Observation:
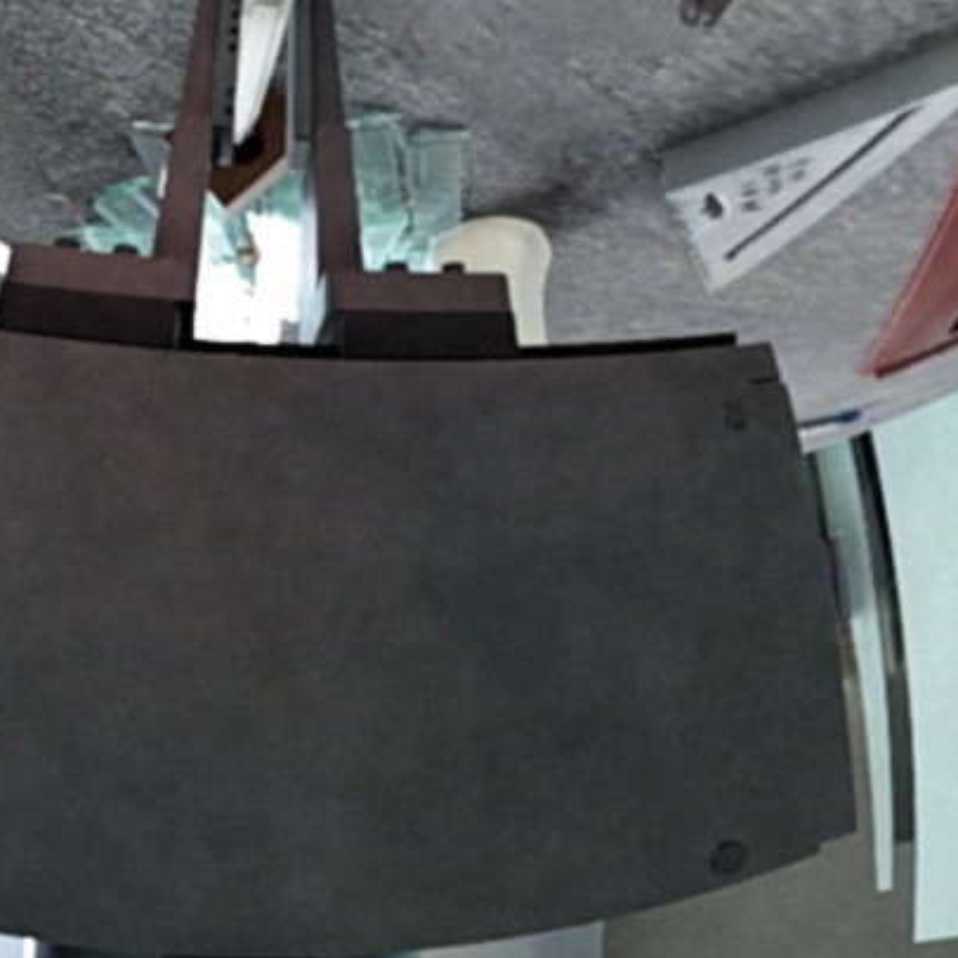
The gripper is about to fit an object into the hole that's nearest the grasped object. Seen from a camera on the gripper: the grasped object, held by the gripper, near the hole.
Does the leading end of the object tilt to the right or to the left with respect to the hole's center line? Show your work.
Leading end at [235, 133]
50 mm back along its center line: [246, 80]
If it were straight, that would be at [227, 101]
The difference has a component of 19.2 px to the right
At about 3.99 px/mm, that's 19.2 / 3.99 = 4.8 mm
Its back end leans asin(4.8 / 50) = 6° that way, so its leading end points to the left
=> Left
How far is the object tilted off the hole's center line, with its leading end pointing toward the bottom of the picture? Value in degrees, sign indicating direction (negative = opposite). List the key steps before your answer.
Leading end at [235, 133]
50 mm back along its center line: [246, 80]
If it were straight, that would be at [227, 101]
The difference has a component of 21.6 px toward the top of the picture
At about 3.89 px/mm, that's 21.6 / 3.89 = 5.6 mm
Its back end leans asin(5.6 / 50) = 6° that way, so its leading end points toward the bottom of the picture
=> 6
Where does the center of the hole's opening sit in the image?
[239, 140]
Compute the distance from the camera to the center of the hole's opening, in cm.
27.4 cm
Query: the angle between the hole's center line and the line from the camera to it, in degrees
9
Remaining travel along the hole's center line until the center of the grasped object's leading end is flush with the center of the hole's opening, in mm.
Unclear from nearly end-on: probably 0 to 15 mm. A look from the side would settle it.
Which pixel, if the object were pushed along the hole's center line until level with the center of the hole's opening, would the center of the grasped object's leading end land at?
[235, 133]
